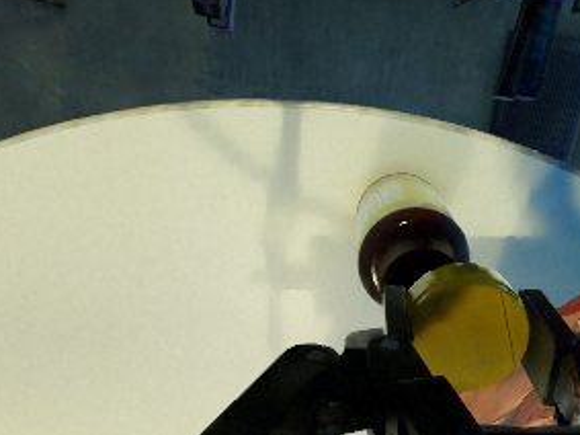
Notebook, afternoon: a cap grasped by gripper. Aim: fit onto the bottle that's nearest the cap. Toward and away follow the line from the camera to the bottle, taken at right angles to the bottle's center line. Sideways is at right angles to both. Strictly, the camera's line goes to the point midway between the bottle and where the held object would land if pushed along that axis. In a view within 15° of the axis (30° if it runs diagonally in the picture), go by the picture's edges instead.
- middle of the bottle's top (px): x=422, y=289
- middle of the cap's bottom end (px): x=458, y=317
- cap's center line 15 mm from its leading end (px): x=466, y=340
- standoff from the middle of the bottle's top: 28.2 mm
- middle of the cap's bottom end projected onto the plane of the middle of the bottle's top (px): x=444, y=284
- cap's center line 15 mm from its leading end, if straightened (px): x=467, y=339
